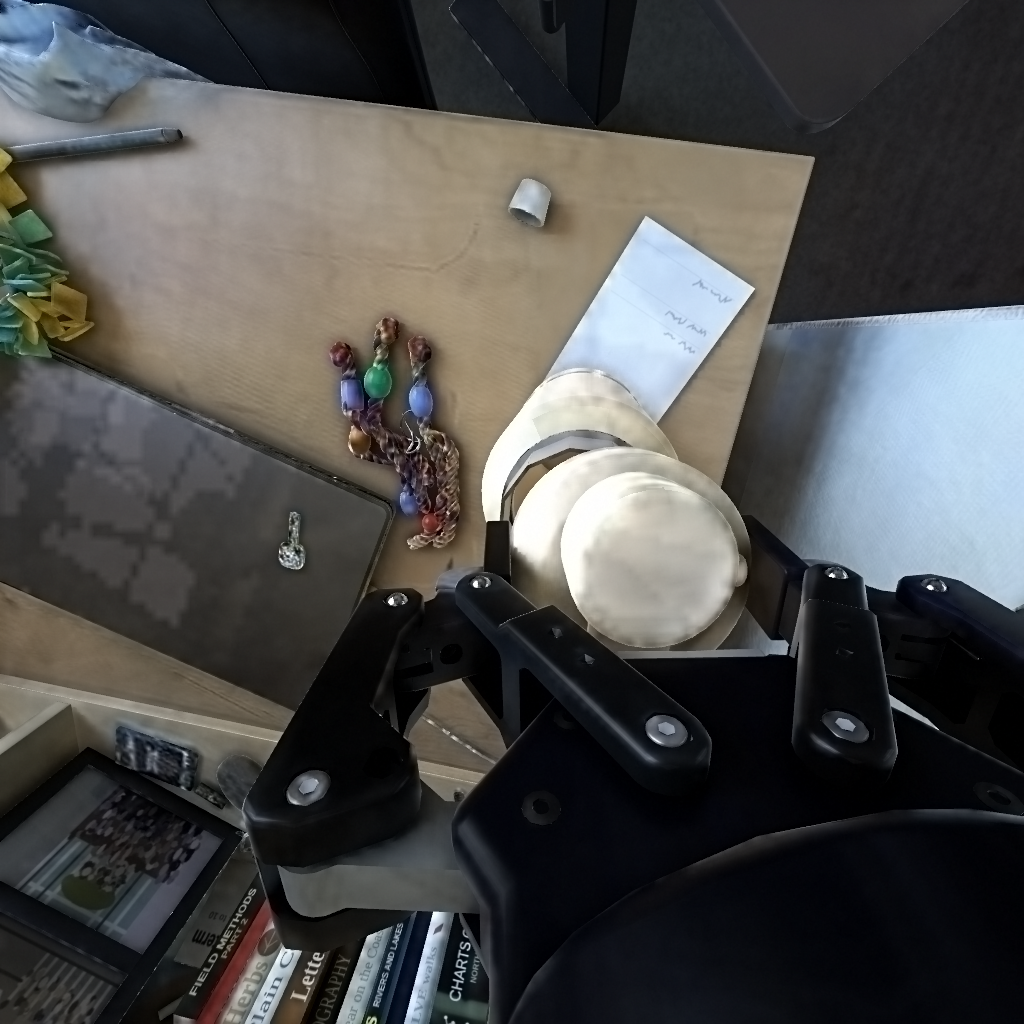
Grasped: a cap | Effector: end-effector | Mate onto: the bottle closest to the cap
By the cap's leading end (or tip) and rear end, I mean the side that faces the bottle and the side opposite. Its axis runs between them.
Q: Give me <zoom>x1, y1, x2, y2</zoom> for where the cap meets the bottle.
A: <zoom>430, 350, 860, 780</zoom>
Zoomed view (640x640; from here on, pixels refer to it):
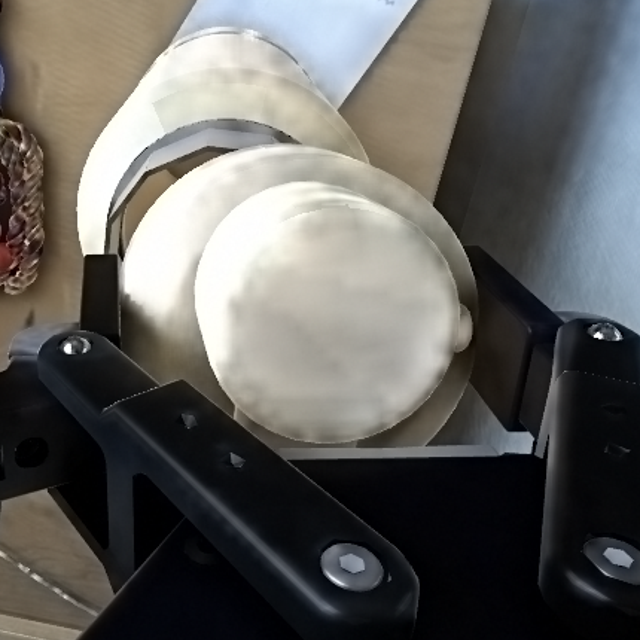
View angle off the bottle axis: 20.3°
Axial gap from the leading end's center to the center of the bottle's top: 23.8 mm
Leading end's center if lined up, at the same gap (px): (223, 306)
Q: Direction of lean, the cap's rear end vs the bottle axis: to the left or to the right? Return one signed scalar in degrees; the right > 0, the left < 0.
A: 7.2
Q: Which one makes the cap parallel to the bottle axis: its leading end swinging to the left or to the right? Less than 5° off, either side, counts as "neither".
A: Right
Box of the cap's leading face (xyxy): [117, 144, 435, 447]
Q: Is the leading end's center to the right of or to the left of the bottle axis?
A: Right
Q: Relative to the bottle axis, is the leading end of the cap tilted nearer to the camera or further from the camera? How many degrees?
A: 5.1° further
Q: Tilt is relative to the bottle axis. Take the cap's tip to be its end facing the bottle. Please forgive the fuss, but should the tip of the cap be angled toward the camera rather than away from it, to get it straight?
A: Yes
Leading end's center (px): (275, 302)
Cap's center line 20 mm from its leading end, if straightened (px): (282, 341)
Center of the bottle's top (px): (223, 269)
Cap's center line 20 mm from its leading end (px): (294, 332)
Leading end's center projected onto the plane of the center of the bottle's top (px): (269, 265)
